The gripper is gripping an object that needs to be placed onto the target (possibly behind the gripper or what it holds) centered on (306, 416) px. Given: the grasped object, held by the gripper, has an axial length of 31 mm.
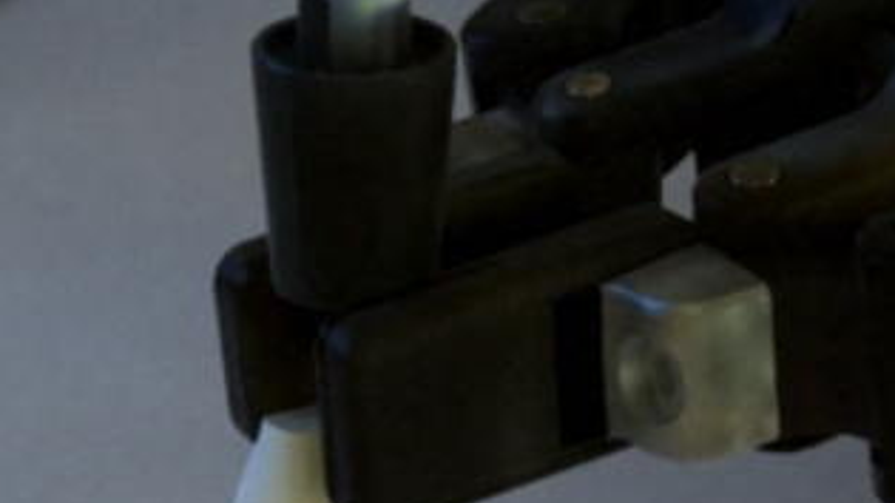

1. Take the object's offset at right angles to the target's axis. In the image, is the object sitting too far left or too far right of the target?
Right
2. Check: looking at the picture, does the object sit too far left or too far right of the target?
Too far right
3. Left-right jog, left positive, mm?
4.5 mm
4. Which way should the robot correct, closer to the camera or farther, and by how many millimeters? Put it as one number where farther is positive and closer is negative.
+3.5 mm
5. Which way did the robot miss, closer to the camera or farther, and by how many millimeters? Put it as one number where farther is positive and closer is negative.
-3.5 mm
